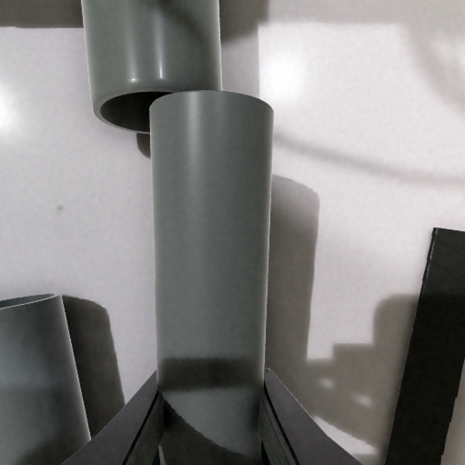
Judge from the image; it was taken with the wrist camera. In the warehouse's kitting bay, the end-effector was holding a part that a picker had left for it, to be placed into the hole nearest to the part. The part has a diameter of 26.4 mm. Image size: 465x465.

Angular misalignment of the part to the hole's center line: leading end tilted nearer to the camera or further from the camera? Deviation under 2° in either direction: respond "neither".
Nearer

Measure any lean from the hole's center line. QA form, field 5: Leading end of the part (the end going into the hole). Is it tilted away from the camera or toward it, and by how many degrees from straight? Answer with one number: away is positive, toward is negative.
-3°

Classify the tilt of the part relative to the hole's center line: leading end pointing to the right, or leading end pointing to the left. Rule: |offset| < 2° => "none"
Right

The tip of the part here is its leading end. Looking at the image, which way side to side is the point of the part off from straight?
Right

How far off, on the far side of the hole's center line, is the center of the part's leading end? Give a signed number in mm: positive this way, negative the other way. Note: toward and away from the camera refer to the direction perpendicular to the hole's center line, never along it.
-15

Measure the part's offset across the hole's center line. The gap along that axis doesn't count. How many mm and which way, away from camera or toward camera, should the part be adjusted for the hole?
15 mm away from the camera.

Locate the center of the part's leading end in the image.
x=212, y=112

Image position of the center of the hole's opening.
x=159, y=114

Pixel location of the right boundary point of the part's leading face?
x=272, y=115

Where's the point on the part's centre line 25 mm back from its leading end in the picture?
x=211, y=230

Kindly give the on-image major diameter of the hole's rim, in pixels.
113

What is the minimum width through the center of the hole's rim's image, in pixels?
40

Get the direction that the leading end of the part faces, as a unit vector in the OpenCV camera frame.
[0.02, -0.98, -0.20]

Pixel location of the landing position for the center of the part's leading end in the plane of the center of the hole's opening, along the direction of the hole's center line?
x=211, y=88

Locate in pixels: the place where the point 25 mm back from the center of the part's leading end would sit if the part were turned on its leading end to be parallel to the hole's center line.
x=217, y=230
